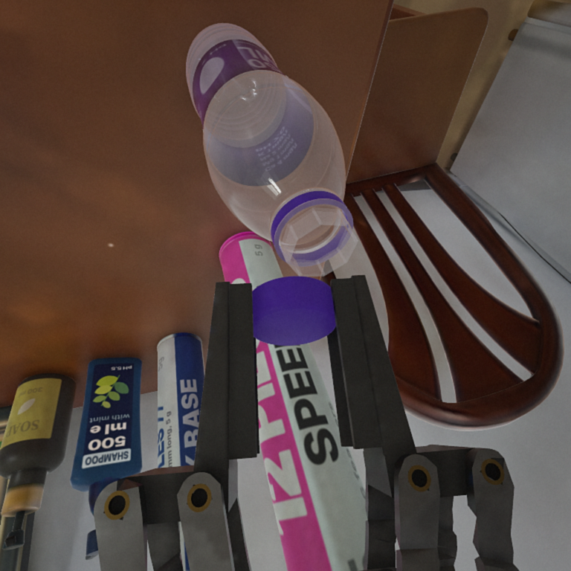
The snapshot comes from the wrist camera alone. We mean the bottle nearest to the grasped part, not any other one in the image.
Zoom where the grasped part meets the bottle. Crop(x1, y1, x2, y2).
crop(150, 190, 350, 390)
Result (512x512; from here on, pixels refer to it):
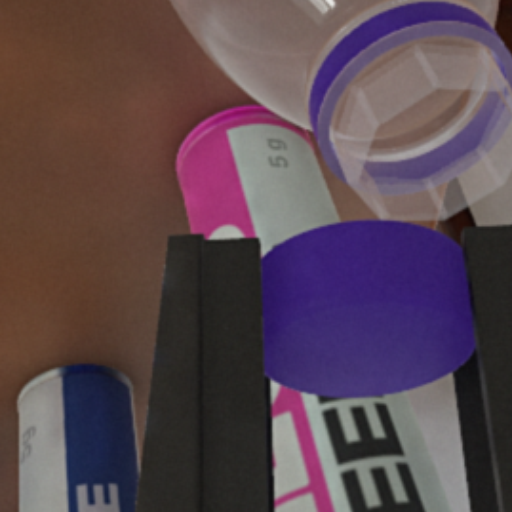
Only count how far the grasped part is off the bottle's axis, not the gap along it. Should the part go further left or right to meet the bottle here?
right
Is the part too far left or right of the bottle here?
left
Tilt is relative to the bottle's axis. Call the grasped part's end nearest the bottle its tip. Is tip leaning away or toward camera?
toward
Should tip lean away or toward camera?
away
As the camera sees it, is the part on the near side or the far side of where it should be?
the far side
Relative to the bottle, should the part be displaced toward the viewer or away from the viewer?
Toward the viewer
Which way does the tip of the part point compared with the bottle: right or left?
Right
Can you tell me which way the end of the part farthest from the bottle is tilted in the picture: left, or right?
Left
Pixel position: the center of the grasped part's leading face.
(360, 282)
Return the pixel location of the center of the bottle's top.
(441, 156)
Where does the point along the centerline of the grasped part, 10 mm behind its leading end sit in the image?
(366, 343)
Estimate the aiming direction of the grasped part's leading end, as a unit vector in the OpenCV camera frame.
[-0.07, -0.83, 0.55]
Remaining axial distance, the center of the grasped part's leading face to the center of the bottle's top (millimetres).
6.3 mm
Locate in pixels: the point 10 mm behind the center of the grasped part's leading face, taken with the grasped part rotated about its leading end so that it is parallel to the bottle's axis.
(380, 336)
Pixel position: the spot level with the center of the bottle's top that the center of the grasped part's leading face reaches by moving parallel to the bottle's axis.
(348, 252)
